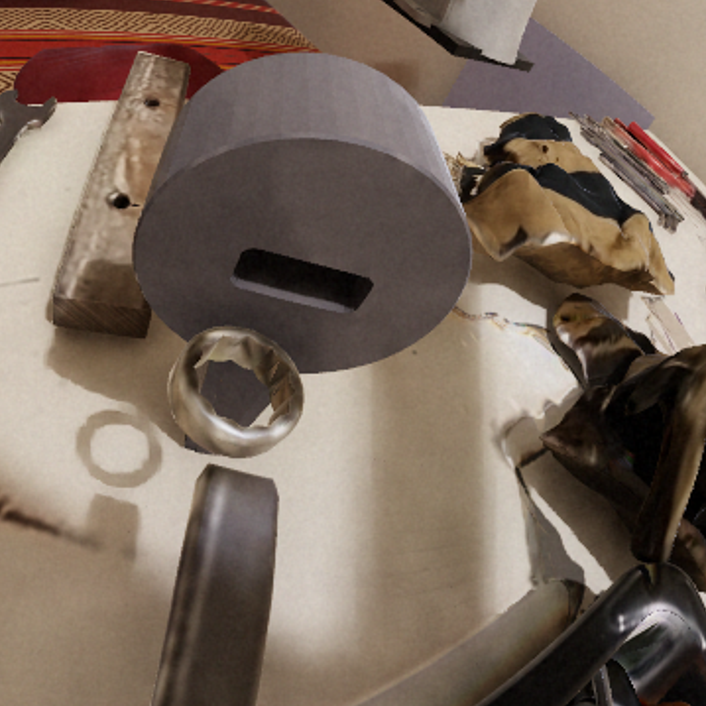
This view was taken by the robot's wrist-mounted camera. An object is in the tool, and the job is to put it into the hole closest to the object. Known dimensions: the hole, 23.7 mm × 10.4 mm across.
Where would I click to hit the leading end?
(246, 338)
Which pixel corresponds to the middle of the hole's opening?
(302, 283)
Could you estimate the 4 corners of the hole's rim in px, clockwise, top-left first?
(244, 244), (378, 280), (352, 316), (227, 285)
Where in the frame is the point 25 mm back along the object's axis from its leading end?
(221, 468)
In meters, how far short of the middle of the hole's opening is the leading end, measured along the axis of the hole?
0.005 m
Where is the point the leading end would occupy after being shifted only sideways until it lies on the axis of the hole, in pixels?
(302, 307)
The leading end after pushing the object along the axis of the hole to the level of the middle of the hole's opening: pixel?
(247, 315)
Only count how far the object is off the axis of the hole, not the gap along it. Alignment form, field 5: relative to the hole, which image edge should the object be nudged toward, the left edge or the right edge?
Right edge
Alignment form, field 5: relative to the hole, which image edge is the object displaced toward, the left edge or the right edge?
Left edge
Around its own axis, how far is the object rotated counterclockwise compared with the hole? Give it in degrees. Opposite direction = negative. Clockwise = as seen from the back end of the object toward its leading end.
-5
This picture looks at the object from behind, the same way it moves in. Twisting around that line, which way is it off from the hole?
Clockwise.
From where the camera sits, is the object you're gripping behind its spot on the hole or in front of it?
Behind
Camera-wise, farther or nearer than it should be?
Farther
